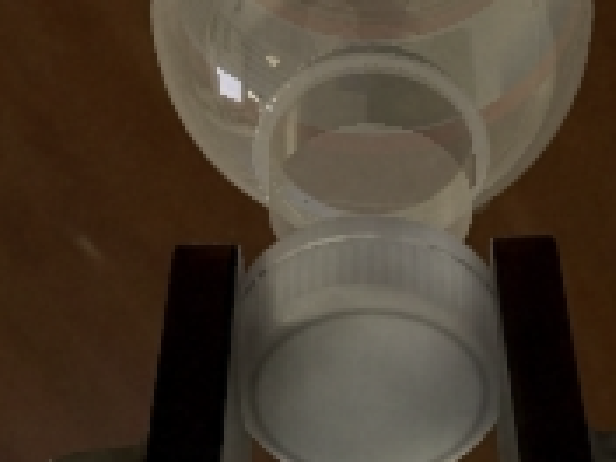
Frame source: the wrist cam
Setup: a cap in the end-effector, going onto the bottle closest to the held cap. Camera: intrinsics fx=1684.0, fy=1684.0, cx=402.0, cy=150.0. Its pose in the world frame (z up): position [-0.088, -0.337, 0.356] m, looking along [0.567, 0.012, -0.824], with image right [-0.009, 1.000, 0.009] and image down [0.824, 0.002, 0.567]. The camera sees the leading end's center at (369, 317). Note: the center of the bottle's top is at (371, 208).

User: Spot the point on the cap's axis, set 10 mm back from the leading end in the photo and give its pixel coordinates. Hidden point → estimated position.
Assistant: (369, 384)
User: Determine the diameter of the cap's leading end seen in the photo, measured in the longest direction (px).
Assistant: 270 px
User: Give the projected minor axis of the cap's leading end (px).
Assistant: 199 px
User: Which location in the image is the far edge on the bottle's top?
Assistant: (370, 289)
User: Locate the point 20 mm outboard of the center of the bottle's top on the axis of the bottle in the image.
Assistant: (369, 316)
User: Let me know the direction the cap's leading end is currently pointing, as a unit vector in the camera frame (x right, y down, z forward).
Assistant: [-0.02, -0.60, 0.80]
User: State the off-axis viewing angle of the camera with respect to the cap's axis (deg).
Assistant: 43°
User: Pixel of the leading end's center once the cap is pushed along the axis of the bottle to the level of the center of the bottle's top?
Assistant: (370, 180)
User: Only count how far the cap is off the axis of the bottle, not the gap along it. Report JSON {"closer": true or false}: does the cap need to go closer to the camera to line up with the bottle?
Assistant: {"closer": false}
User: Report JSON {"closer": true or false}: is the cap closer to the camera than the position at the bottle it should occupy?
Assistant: {"closer": true}
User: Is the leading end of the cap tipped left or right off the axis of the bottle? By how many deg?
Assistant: left, 1°
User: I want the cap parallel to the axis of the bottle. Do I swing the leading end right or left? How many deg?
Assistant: right, 1°
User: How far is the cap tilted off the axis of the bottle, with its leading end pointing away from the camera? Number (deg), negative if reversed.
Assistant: -3
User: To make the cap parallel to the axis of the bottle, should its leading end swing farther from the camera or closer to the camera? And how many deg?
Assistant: farther, 3°
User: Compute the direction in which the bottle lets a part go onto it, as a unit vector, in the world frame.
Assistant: [0.00, 0.00, -1.00]
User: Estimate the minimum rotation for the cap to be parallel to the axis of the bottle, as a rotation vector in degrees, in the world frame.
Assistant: [1, -3, 0]
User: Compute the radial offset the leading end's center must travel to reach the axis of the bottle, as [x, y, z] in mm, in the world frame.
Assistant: [4.0, 0.0, 0.0]
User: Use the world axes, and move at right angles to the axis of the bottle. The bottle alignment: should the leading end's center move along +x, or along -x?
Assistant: +x
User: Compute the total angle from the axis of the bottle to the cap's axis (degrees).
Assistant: 3°
